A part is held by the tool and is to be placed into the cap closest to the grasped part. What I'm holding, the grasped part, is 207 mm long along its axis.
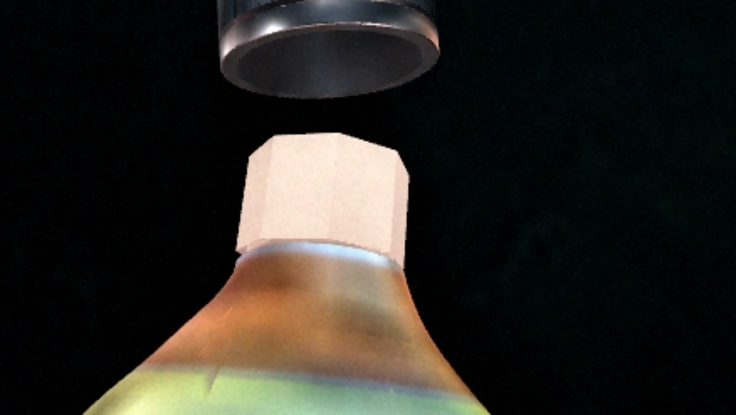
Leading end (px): (329, 165)
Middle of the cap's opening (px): (329, 66)
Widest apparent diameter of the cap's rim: 186 px
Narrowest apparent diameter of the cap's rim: 62 px
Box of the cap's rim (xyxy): [237, 30, 423, 93]
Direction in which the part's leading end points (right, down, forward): [0.10, -0.95, 0.30]
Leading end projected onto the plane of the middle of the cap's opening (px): (325, 88)
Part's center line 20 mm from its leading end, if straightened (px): (337, 293)
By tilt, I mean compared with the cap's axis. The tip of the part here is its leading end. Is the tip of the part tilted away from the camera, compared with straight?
Yes
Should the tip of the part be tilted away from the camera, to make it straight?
No
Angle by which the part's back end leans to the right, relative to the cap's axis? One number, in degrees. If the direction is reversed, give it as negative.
-9
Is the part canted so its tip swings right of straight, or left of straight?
Right
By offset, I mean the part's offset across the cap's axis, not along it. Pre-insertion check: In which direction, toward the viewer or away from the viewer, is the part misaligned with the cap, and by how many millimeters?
Away from the viewer, 10.8 mm
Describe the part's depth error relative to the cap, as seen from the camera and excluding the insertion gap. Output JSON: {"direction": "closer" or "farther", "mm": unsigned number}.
{"direction": "farther", "mm": 10.8}
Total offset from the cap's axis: 10.9 mm
